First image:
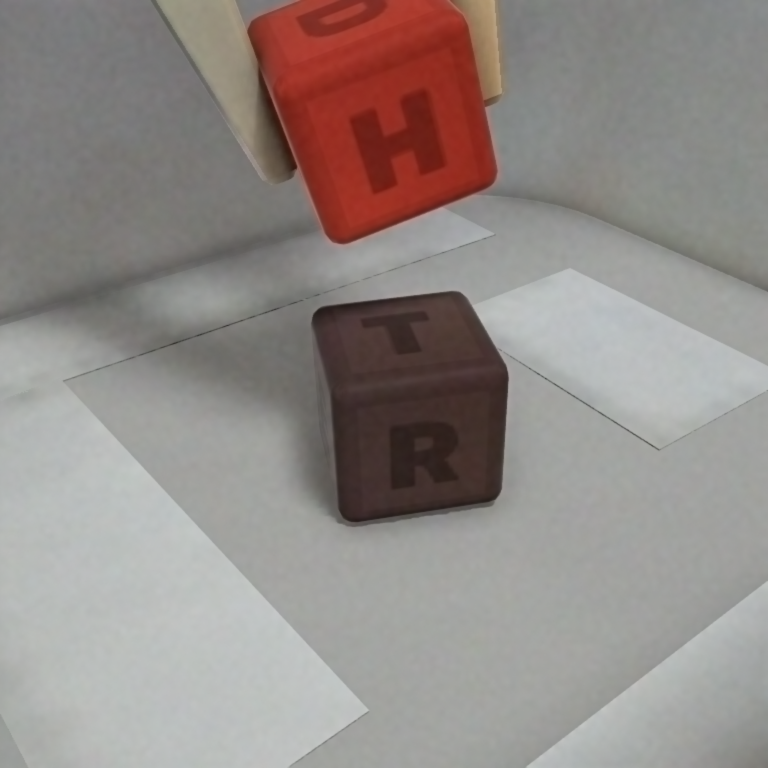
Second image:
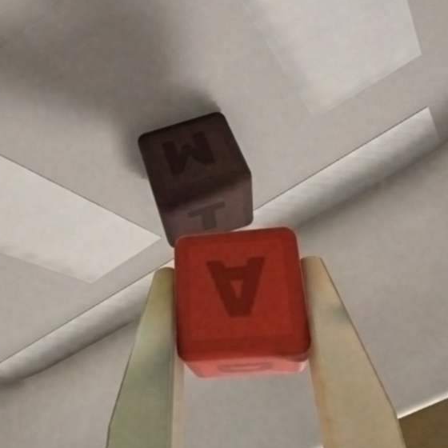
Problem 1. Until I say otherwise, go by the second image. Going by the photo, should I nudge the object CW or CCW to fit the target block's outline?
Nudge it 3° CW.
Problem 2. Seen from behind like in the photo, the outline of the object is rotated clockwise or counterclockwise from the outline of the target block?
counterclockwise
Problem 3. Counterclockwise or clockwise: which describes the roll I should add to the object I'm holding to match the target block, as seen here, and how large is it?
Clockwise, 3°.
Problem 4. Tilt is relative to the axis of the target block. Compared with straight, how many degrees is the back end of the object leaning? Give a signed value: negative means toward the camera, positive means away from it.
+6°
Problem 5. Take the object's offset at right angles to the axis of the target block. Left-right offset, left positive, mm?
-4.3 mm
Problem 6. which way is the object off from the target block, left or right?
right
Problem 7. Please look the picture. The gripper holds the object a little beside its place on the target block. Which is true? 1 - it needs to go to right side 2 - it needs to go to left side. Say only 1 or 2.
2
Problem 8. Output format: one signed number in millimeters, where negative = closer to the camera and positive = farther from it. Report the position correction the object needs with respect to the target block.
16.9
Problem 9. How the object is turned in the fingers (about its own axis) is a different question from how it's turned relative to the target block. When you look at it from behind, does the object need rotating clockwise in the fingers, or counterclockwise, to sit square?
clockwise
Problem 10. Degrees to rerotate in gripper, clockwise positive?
+2°
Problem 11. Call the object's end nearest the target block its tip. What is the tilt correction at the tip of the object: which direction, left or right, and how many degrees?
Left, 16°
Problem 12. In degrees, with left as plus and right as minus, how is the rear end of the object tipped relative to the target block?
+16°
